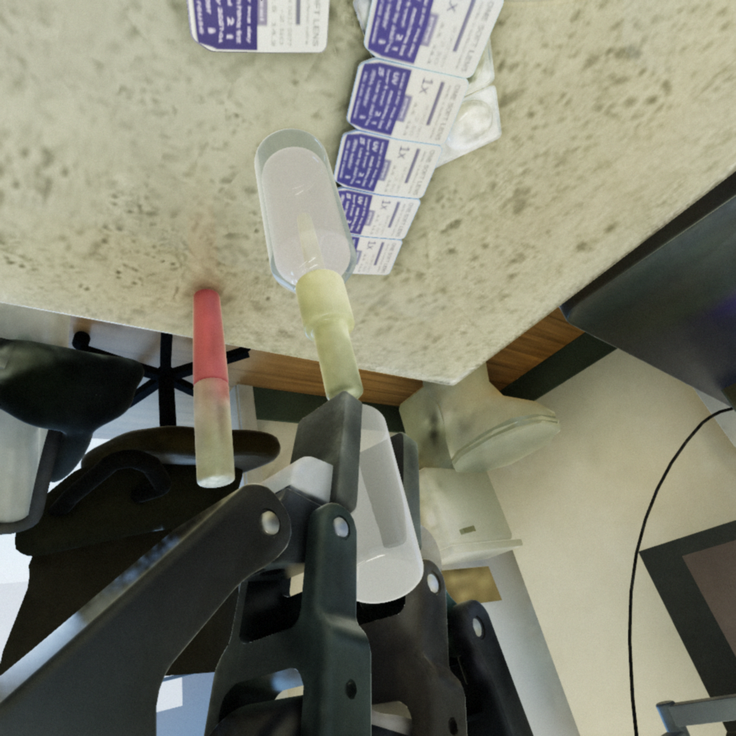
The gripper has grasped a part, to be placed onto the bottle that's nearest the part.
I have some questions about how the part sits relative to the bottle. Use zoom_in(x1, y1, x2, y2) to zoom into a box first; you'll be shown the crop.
zoom_in(280, 340, 510, 570)
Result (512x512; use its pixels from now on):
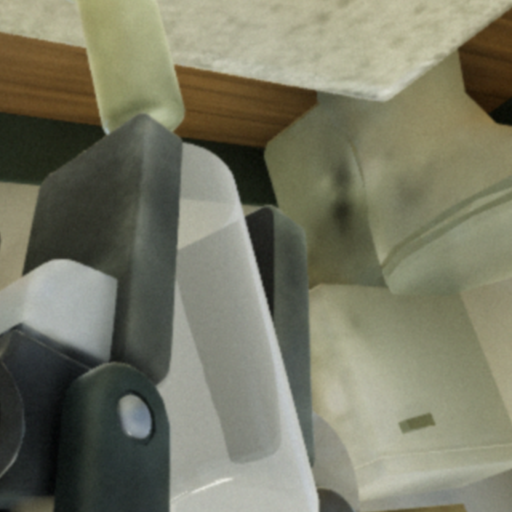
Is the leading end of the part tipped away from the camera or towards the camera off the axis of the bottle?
Away
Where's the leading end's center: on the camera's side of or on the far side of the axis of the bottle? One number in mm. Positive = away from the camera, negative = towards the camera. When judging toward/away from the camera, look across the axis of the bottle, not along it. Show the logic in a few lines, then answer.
Leading end at (163, 199), bottle at (145, 124)
Gap along the axis ≈ 9.2 mm
Pushed straight on, it lands at (150, 144)
Its miss has a component of 20.3 px away from the camera
Scale that way ≈ 3.18 px/mm
Offset = 20.3 / 3.18 = 6.4 mm
=> 6.4
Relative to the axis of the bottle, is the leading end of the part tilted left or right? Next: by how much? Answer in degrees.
Right, 2°
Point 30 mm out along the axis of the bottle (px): (191, 324)
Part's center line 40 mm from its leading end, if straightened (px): (228, 486)
